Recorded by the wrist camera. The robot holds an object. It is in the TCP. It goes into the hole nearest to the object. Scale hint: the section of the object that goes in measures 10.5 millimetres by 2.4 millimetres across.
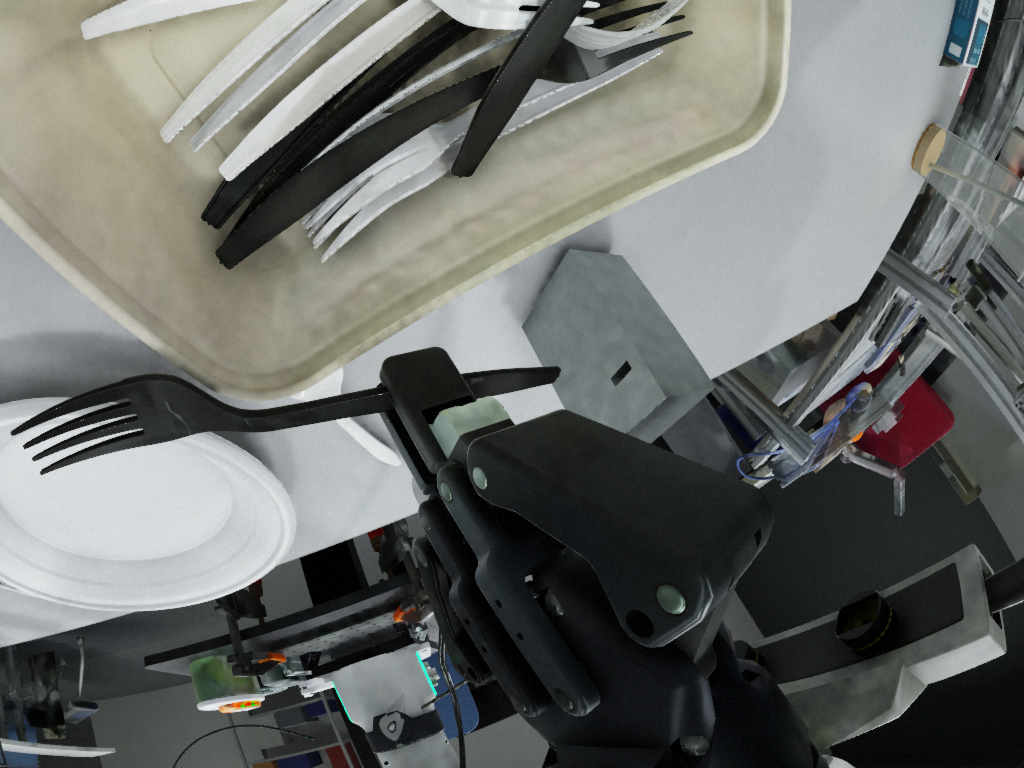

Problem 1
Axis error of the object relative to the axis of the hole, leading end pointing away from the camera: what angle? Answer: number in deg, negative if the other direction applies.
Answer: 0

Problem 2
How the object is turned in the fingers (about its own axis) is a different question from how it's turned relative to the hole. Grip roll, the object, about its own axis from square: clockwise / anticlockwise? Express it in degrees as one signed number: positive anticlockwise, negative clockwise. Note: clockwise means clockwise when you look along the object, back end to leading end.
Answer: 3

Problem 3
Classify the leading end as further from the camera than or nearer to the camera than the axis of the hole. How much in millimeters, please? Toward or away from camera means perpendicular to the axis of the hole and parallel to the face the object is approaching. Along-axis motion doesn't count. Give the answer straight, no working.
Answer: 3.3 mm further

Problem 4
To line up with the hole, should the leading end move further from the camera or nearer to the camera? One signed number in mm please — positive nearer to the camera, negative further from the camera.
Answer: 3.3

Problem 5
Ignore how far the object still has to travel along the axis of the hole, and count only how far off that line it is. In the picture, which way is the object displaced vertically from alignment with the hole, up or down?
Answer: Up

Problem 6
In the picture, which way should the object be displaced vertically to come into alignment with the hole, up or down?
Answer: Down

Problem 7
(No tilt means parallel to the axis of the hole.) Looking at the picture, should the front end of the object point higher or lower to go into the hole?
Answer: lower

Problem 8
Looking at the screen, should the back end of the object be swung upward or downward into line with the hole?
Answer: upward
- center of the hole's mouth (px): [621, 373]
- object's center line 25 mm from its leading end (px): [501, 383]
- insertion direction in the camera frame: [0.84, -0.10, 0.54]
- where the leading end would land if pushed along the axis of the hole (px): [614, 368]
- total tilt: 2 degrees
